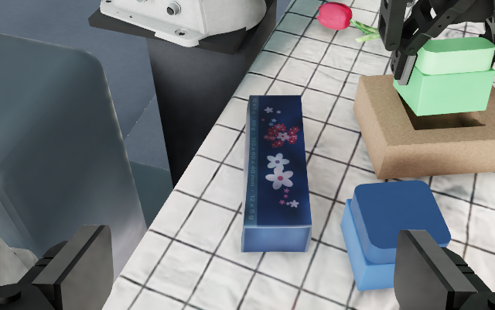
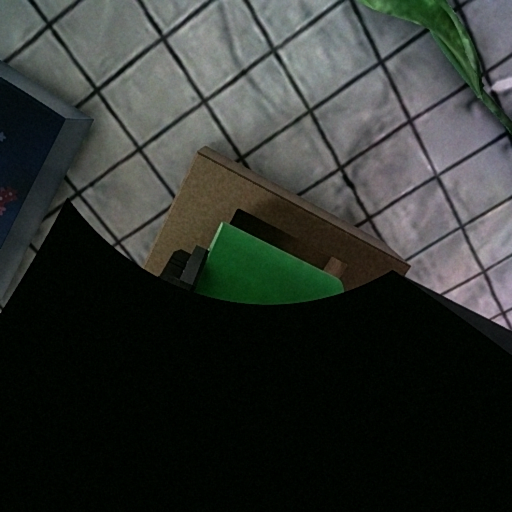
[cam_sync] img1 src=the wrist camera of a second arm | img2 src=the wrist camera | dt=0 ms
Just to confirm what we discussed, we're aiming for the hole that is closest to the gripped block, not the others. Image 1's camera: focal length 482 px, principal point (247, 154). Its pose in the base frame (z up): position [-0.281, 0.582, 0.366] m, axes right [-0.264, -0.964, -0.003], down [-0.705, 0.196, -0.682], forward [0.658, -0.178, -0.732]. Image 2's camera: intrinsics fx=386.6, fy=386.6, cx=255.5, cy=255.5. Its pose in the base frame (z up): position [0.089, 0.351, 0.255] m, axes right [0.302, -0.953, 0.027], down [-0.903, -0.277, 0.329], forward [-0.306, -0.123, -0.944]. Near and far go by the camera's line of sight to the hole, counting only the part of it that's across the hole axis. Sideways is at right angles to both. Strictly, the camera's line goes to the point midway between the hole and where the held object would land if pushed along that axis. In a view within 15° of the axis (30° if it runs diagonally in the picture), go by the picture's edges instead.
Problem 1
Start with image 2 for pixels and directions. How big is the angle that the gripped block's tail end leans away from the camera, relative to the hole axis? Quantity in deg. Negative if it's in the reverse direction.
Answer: -12
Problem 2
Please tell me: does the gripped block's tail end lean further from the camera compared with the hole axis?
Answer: No
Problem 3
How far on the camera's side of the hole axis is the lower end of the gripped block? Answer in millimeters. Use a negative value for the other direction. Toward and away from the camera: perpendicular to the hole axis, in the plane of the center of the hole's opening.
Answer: -0.9
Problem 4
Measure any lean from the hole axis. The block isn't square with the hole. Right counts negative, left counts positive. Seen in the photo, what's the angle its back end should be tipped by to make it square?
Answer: 6°
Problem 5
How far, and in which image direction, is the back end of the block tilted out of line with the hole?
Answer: 6° to the right
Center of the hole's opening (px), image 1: (437, 103)
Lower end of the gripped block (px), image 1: (436, 97)
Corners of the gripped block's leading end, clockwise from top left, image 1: (392, 85), (454, 80), (486, 110), (416, 116)
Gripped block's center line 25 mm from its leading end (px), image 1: (441, 72)
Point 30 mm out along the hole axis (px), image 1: (447, 78)
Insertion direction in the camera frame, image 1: [0.00, 0.68, 0.73]
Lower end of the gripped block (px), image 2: (249, 301)
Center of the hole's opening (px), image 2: (264, 289)
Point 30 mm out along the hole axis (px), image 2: (266, 314)
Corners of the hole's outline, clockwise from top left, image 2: (237, 207), (348, 265), (286, 359), (182, 312)
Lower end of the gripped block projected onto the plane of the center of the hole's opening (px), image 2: (249, 291)
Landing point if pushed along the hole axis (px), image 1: (433, 107)
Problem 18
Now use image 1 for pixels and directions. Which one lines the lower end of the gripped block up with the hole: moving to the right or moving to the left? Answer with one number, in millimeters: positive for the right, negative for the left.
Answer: 2.7
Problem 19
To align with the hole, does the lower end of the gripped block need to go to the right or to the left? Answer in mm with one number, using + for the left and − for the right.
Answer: -2.7
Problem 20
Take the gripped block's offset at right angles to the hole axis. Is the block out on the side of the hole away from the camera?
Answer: No
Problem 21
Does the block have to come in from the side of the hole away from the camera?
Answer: No
